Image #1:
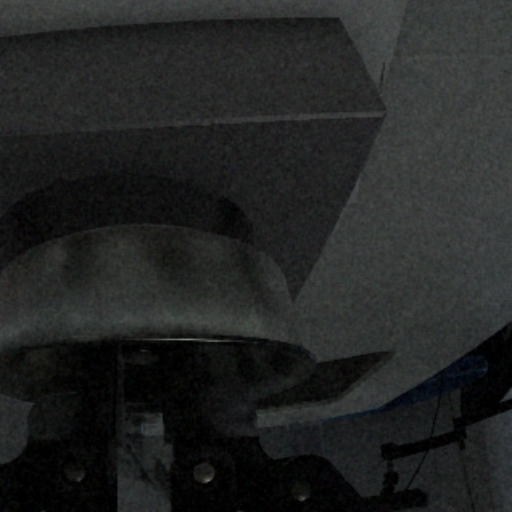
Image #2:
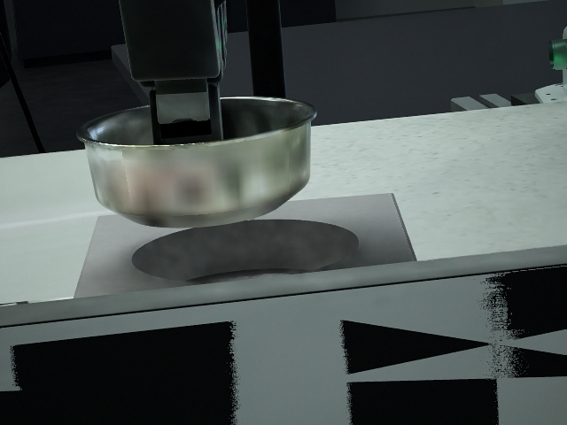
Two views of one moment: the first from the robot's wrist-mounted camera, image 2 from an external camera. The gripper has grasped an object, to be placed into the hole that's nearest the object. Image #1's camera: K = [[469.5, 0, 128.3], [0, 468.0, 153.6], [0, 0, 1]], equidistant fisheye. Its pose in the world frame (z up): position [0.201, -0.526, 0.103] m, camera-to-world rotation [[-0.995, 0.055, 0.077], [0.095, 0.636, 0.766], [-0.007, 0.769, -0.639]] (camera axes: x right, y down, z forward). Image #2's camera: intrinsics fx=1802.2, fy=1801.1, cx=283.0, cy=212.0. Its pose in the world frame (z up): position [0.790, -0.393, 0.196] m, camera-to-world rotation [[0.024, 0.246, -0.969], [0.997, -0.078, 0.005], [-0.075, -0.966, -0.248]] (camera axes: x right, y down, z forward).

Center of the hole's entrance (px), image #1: (125, 251)
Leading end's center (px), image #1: (140, 275)
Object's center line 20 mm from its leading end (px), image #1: (141, 349)
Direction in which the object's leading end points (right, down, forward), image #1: [0.00, -0.76, 0.65]
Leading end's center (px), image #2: (205, 208)
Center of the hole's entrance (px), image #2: (245, 248)
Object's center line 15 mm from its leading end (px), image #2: (201, 164)
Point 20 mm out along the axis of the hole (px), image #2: (240, 190)
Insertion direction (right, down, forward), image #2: [0.07, 0.97, 0.25]
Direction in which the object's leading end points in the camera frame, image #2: [0.08, 0.97, 0.24]
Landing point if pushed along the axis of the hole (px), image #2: (208, 247)
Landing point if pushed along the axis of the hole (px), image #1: (140, 229)

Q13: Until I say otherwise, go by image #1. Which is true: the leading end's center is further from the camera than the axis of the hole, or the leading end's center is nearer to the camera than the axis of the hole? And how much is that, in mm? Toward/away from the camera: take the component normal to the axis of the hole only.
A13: 12.6 mm nearer

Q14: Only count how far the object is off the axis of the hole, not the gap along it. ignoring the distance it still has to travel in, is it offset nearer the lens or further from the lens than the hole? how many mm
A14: nearer the lens, 12.6 mm

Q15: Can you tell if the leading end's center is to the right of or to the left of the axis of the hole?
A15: Right

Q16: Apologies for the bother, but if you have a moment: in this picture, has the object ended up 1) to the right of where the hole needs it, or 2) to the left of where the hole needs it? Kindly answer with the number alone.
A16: 1

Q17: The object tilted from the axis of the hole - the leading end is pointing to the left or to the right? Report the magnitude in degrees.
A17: 0°
